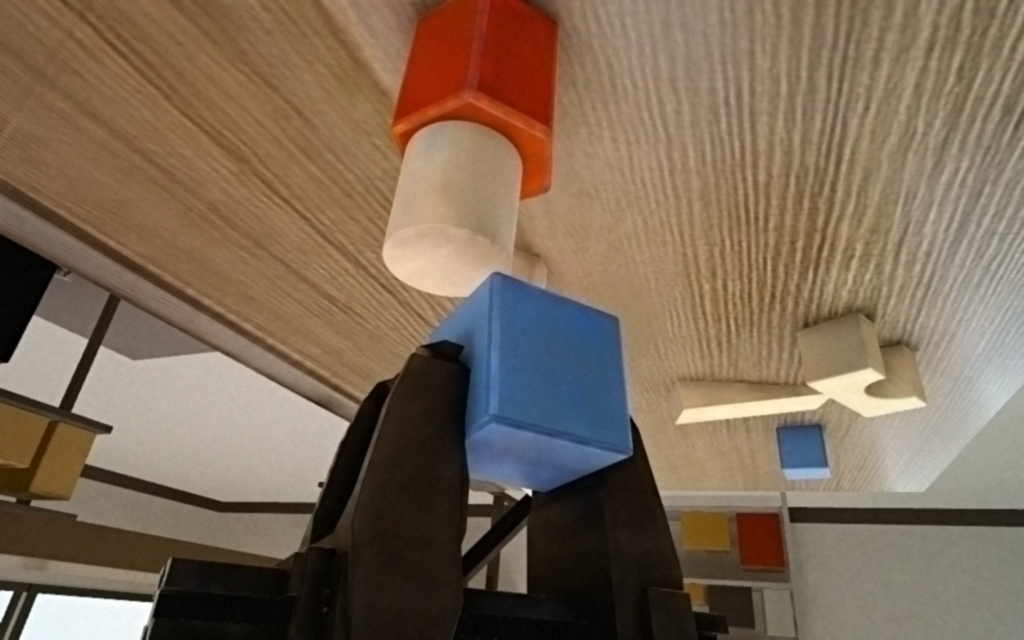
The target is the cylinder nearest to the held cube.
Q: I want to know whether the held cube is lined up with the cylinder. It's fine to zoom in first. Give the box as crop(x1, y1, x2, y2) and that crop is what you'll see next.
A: crop(200, 80, 650, 530)
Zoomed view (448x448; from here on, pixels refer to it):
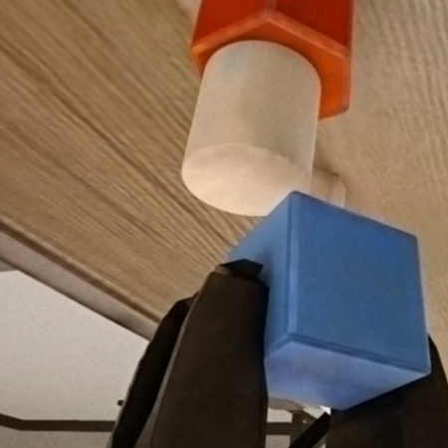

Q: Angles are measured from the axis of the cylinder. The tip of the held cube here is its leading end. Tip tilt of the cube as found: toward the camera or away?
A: As found, the tip is tilted 4.9° away from the camera.

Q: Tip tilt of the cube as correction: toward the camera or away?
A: As correction, the tip should be tilted 4.9° toward the camera.

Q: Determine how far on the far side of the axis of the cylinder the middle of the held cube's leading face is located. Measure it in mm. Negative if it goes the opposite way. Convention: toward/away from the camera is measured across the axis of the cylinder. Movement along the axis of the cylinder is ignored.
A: -5.2

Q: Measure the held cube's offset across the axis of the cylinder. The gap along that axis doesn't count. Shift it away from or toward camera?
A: Away

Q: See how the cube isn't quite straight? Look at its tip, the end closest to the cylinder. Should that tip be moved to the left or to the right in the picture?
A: Right

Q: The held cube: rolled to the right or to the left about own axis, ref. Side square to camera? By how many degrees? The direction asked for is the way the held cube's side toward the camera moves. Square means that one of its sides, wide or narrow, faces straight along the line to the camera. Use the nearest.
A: Right, 32.7°
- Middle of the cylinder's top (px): (245, 185)
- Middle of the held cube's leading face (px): (320, 244)
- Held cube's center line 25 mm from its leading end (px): (320, 360)
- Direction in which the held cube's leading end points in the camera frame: [0.01, -0.85, 0.53]

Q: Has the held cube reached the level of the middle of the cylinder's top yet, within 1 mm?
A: No
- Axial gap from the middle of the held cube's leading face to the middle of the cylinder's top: 15.3 mm
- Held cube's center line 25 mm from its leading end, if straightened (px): (310, 363)
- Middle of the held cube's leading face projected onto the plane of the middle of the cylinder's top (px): (325, 182)
